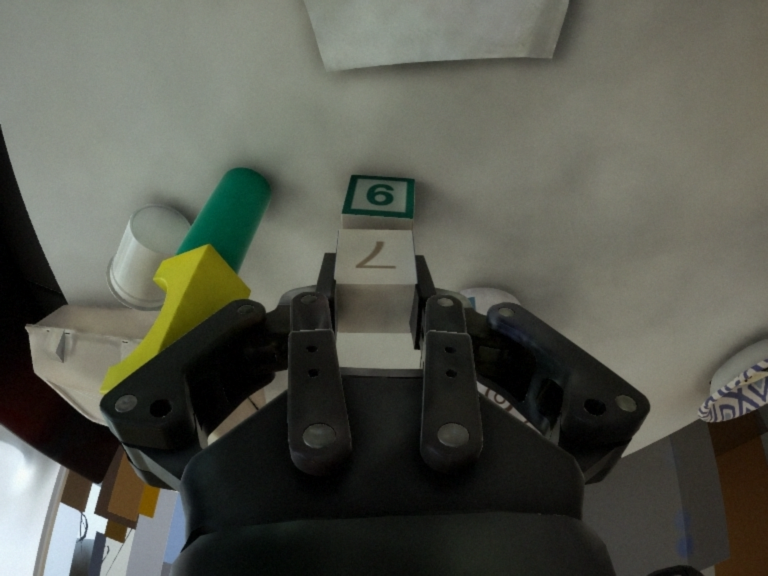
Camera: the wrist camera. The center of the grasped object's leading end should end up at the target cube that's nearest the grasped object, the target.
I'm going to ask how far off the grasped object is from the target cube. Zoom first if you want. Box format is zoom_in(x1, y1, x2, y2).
zoom_in(280, 130, 470, 320)
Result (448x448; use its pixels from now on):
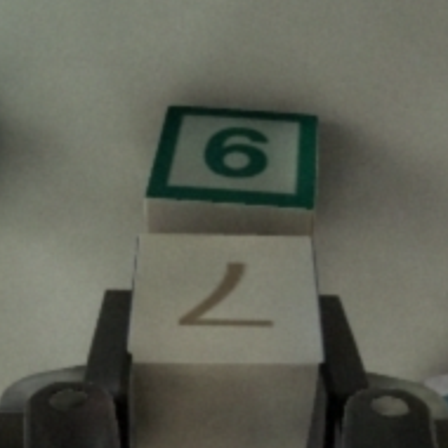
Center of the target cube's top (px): x=227, y=265
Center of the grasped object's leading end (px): x=223, y=296
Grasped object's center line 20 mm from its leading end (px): x=223, y=379
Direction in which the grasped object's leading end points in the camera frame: [-0.02, -0.74, 0.67]
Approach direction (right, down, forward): [0.08, -0.76, 0.65]
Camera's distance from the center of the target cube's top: 17.1 cm
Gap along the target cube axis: 5.7 mm
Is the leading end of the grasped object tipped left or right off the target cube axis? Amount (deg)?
5.1° left
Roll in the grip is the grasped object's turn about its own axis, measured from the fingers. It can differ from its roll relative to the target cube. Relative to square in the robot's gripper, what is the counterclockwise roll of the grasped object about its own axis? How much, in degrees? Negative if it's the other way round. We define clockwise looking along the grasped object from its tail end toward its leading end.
0.7
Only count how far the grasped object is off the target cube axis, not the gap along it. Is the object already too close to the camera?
No
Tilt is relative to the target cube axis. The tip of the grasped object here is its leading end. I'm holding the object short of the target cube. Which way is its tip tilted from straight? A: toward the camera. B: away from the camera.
B
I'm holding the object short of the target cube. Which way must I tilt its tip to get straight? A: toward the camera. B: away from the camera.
A
